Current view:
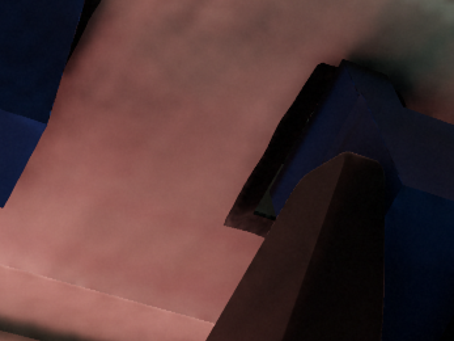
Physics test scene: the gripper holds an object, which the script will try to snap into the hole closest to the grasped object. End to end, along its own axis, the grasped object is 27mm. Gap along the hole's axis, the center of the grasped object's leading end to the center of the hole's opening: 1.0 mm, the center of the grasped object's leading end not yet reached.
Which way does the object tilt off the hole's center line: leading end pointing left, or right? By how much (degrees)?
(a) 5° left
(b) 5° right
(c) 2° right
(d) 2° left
a
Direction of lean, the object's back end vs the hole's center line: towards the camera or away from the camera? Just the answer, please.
towards
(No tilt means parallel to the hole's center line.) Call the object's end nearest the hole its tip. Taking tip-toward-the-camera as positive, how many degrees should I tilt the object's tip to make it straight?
2 degrees
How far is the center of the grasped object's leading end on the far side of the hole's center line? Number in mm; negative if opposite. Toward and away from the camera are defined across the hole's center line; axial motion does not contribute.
-3.7
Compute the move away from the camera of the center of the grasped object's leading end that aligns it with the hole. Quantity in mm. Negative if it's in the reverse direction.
3.7
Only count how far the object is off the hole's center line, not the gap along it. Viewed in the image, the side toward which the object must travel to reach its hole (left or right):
Left
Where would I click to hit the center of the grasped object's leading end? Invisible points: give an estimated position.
(340,137)
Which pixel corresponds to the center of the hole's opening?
(328,162)
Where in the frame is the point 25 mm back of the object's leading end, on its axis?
(397,284)
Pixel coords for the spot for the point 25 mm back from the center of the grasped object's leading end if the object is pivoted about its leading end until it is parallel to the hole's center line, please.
(375,297)
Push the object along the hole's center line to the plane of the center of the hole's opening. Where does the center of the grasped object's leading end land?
(338,132)
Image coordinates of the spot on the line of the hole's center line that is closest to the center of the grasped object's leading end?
(329,168)
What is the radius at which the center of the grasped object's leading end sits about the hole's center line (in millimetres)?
4.1 mm
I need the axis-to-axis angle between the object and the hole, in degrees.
5°
